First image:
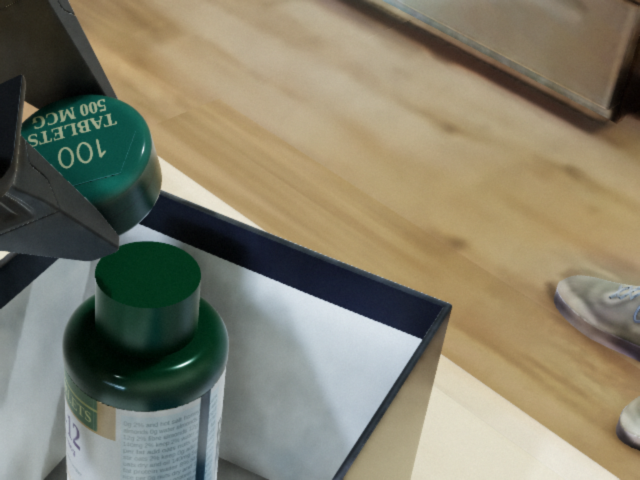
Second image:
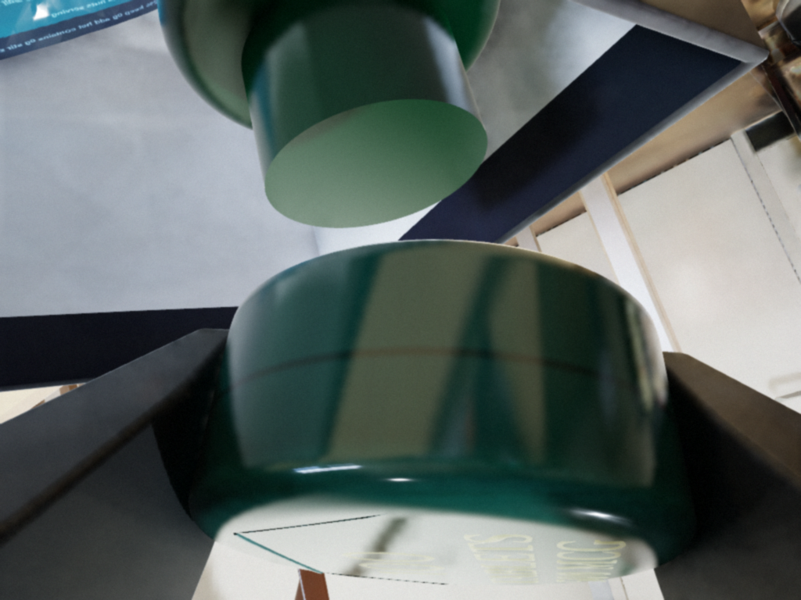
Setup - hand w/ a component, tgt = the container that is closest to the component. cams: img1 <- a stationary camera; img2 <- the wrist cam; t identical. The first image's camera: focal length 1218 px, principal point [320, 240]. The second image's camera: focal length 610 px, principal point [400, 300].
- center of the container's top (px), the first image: [148, 273]
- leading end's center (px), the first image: [92, 188]
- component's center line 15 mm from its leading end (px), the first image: [78, 154]
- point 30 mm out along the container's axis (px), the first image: [150, 190]
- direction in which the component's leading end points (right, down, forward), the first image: [0.09, 0.57, 0.82]
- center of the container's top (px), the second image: [378, 173]
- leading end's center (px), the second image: [439, 358]
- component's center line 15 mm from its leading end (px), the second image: [435, 519]
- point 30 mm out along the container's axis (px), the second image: [433, 384]
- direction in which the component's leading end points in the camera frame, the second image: [0.05, -0.85, 0.52]
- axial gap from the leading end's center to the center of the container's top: 30.5 mm
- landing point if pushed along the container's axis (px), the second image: [369, 101]
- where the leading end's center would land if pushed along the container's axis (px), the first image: [92, 272]
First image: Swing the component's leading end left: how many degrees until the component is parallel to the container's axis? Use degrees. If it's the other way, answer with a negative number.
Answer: 13
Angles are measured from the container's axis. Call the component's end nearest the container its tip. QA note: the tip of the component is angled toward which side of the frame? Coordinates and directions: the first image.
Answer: Right
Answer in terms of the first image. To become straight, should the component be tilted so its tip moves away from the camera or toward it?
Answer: It should be tilted so its tip moves toward the camera.
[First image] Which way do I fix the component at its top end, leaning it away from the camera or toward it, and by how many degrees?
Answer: Away from the camera, 16°
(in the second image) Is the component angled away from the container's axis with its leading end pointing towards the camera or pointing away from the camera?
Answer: away
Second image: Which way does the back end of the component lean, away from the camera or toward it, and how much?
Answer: Toward the camera, 15 degrees.
